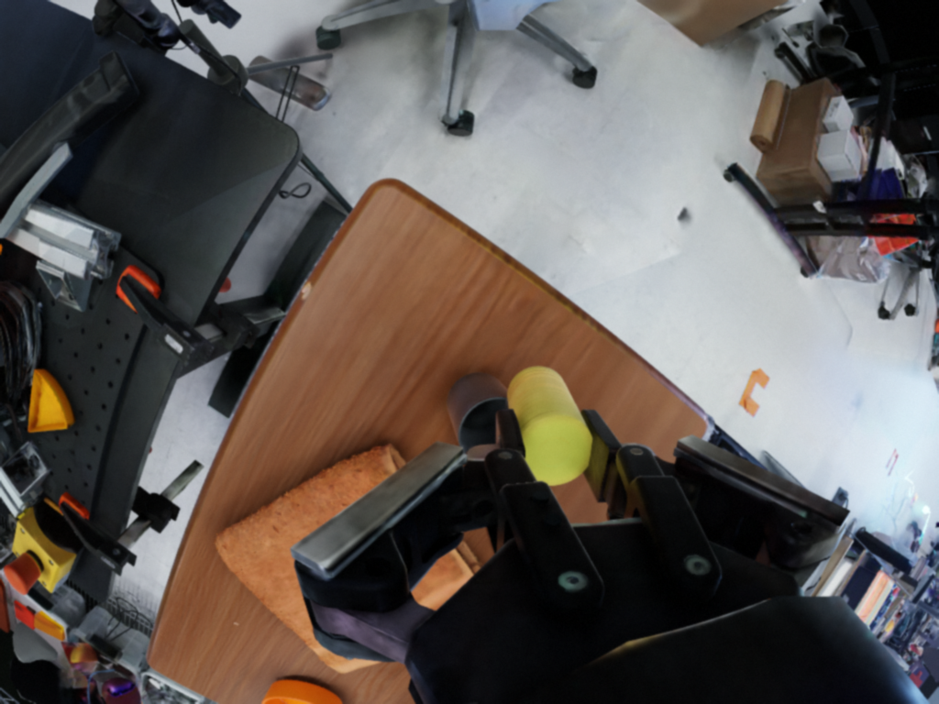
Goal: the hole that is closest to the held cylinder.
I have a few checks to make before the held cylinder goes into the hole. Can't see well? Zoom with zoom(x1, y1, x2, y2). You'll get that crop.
zoom(410, 300, 700, 590)
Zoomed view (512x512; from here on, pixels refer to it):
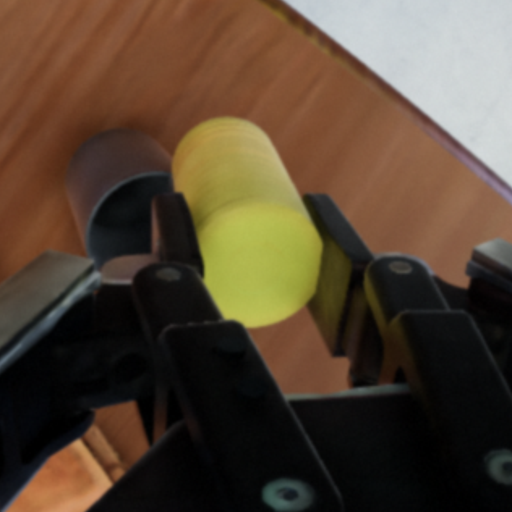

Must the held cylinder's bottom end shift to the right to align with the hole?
no

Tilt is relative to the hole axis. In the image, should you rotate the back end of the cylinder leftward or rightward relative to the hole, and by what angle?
Rightward, 11.3°

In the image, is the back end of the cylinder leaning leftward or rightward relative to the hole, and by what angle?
Leftward, 11.3°

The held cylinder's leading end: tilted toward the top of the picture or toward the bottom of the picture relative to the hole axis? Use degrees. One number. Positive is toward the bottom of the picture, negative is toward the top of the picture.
-4.6

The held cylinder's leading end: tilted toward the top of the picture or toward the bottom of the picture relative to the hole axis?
up

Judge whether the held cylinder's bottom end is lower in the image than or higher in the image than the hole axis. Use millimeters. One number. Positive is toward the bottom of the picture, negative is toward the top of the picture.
-30.3

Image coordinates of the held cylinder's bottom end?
(224, 166)

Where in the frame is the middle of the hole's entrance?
(153, 236)

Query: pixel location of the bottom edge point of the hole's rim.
(151, 294)

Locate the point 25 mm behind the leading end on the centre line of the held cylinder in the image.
(235, 202)

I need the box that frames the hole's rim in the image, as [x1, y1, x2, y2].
[88, 175, 214, 294]

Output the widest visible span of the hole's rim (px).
129

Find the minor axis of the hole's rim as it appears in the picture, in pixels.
115

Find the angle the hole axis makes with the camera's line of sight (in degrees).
25.4

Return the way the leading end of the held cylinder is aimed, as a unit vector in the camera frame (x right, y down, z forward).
[0.04, -0.26, 0.96]

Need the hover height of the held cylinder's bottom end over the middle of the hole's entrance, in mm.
26.1

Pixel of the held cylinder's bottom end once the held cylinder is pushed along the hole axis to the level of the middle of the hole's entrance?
(198, 143)

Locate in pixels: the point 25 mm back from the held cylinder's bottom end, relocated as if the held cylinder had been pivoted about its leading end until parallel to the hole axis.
(255, 194)

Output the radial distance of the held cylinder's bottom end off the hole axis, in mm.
33.4
